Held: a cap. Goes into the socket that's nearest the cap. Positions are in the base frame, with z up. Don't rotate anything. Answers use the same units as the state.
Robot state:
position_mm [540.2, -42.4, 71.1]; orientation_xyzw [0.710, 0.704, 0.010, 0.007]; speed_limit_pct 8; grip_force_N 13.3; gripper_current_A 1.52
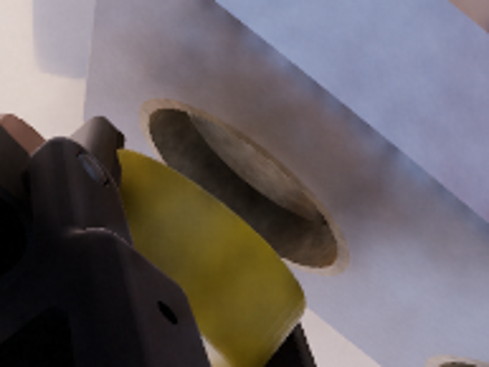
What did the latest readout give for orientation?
[0.710, 0.704, 0.010, 0.007]
